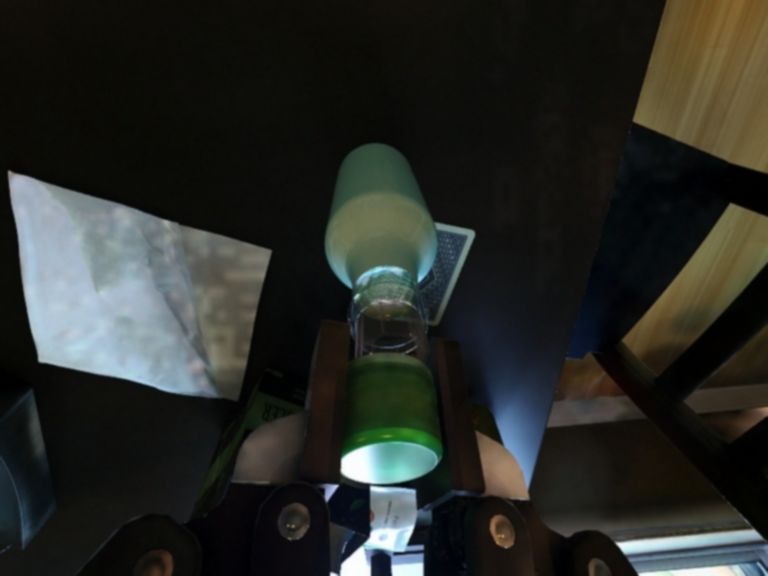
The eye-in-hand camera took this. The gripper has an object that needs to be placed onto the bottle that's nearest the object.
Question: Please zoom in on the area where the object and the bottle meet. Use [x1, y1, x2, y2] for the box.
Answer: [280, 310, 470, 500]
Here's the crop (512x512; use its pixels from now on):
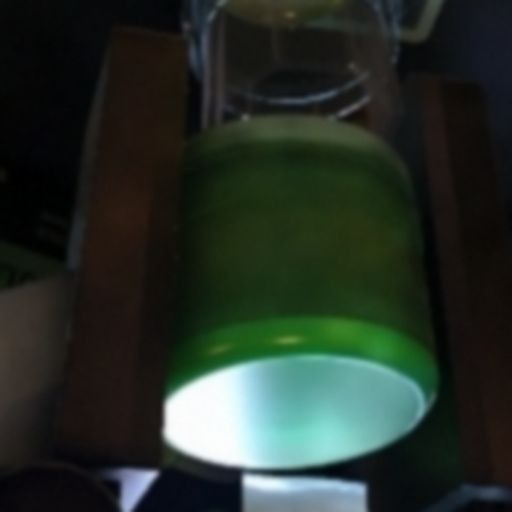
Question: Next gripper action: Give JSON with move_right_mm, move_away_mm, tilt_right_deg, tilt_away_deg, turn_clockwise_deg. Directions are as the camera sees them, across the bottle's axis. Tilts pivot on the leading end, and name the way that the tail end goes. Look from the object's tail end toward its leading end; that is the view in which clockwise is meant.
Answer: {"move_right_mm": 2.9, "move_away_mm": -2.2, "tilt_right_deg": 0, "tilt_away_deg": -9, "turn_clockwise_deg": 0}
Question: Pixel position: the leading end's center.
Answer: (277, 195)
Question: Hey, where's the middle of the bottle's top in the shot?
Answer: (303, 135)
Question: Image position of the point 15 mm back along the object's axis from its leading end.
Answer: (286, 348)
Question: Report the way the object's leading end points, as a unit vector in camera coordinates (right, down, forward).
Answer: [-0.05, -0.66, 0.74]
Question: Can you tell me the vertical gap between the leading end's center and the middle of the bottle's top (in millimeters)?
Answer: 5.5 mm
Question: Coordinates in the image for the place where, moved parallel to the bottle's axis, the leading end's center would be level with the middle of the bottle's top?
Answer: (274, 153)
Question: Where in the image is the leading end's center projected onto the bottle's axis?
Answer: (307, 176)
